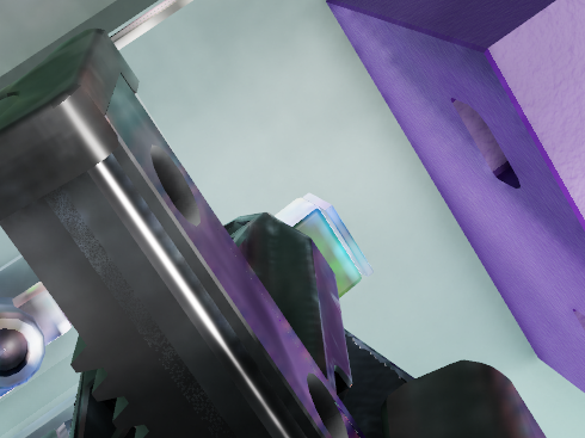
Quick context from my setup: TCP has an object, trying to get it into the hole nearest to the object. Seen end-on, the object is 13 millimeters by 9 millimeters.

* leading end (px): [341, 231]
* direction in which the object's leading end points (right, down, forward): [0.76, -0.56, 0.32]
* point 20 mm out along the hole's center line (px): [371, 228]
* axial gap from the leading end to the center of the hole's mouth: 24 mm
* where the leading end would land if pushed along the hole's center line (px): [480, 132]
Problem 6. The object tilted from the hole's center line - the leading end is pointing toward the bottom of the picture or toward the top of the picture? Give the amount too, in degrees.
up, 3°
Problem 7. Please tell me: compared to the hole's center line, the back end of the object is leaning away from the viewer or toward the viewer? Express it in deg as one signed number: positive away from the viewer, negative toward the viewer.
-4
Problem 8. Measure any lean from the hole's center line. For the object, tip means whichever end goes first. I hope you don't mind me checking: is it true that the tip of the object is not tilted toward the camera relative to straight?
Yes
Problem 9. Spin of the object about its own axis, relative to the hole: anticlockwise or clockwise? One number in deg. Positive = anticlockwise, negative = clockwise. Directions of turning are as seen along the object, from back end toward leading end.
-3
